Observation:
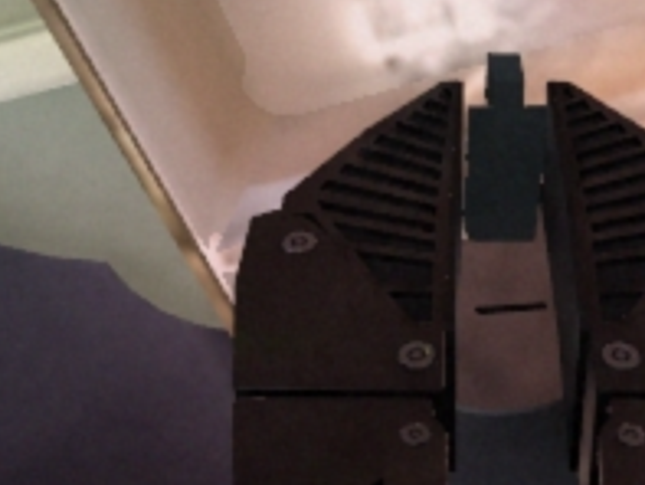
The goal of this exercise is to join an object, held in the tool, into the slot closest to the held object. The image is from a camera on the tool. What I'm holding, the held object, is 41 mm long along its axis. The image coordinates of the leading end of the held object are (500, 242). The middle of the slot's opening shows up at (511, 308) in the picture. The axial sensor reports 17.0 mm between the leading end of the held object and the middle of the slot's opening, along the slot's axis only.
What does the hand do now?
Tilt the object's back end 9.7° left, pivoting on its leading end. Then guide it straight in.
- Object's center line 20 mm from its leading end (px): (503, 158)
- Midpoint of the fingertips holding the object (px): (504, 148)
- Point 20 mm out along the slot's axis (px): (497, 231)
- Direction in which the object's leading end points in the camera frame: [-0.02, 0.85, 0.52]
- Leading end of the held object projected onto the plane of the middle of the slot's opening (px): (511, 307)
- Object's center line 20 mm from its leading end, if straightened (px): (485, 158)
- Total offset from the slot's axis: 0 mm
